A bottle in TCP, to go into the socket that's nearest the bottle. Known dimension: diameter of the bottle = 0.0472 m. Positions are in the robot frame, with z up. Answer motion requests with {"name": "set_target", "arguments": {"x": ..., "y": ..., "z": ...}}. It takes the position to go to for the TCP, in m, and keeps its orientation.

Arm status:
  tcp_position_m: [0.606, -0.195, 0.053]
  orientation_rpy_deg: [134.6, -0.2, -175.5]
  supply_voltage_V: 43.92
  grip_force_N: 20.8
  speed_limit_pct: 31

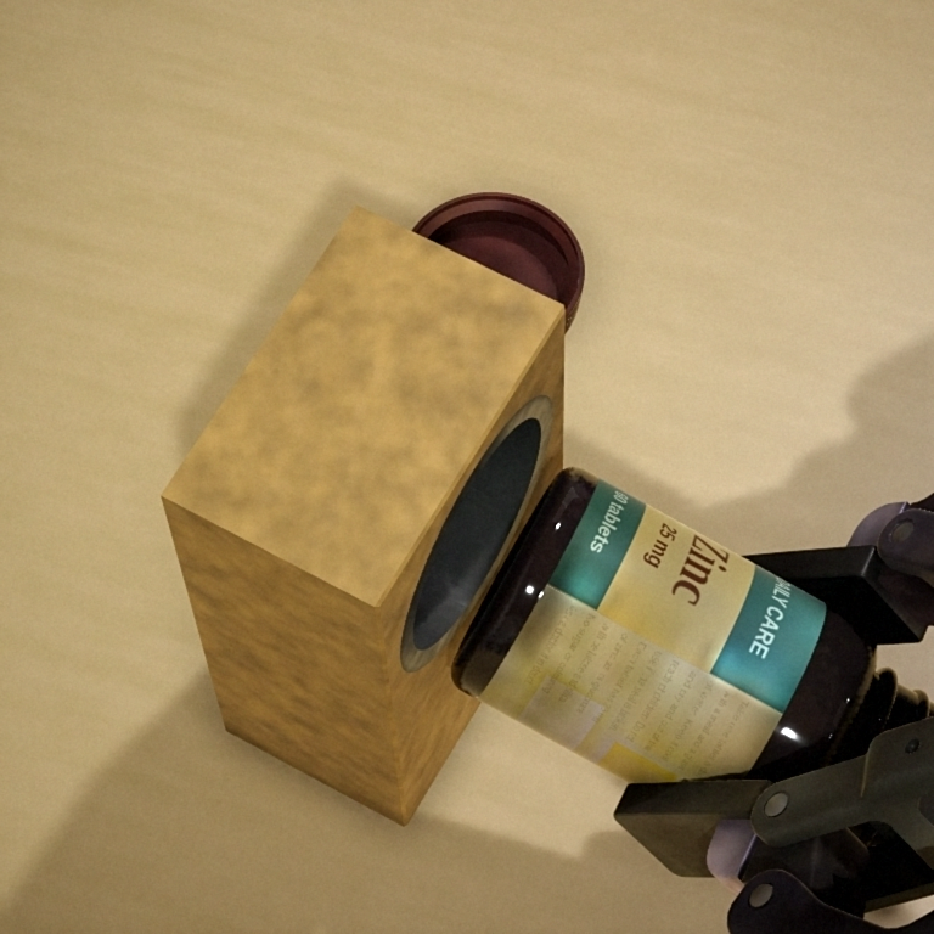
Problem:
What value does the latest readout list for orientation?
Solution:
[134.6, -0.2, -175.5]
